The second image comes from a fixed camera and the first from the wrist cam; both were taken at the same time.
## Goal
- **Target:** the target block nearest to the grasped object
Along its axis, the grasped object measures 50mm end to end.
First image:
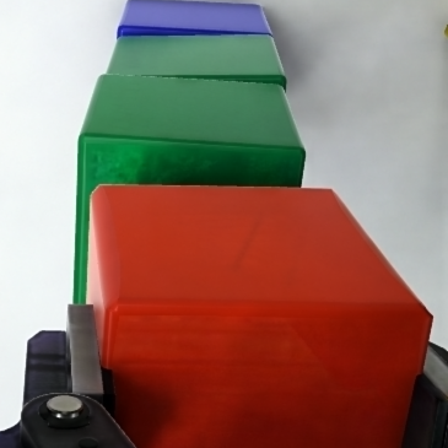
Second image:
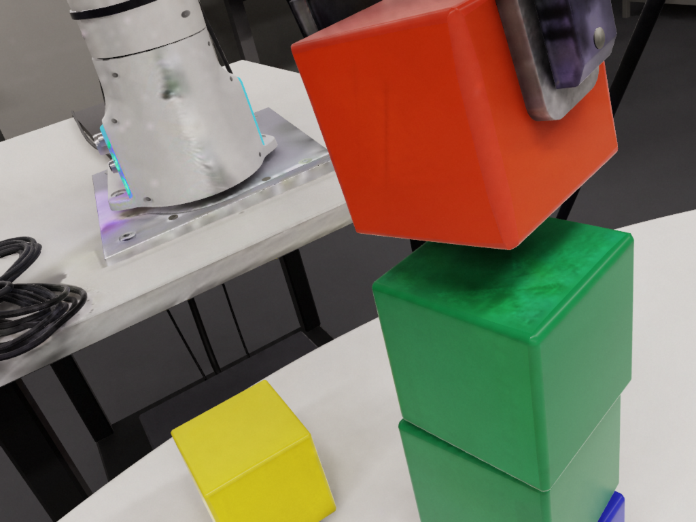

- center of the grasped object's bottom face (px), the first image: (204, 293)
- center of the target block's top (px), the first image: (182, 245)
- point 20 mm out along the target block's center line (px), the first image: (182, 287)
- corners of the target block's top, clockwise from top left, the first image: (78, 134), (308, 148), (278, 347), (71, 329)
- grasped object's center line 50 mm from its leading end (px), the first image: (255, 441)
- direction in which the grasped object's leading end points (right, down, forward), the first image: [-0.01, -0.39, 0.92]
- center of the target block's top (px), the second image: (499, 258)
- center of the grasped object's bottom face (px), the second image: (483, 194)
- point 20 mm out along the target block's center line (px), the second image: (491, 188)
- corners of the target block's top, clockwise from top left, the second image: (367, 283), (475, 200), (636, 231), (533, 341)
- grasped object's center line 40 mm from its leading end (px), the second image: (441, 38)
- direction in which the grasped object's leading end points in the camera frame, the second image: [0.33, 0.85, 0.42]
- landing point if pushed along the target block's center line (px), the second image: (489, 248)
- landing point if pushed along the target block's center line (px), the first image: (202, 258)
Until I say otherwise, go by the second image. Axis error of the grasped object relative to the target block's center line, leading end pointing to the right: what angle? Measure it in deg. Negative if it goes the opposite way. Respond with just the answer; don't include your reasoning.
7.4
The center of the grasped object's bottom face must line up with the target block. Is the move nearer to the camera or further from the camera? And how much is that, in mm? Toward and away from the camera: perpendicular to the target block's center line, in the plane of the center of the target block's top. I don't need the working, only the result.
nearer, 5 mm
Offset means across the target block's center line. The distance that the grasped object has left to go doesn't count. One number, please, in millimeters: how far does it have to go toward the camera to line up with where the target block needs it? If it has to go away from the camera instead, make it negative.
+5 mm
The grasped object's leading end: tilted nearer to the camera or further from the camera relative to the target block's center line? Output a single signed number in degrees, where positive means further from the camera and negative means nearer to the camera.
-3.5
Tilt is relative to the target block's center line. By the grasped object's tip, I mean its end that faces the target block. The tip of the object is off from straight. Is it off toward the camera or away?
toward
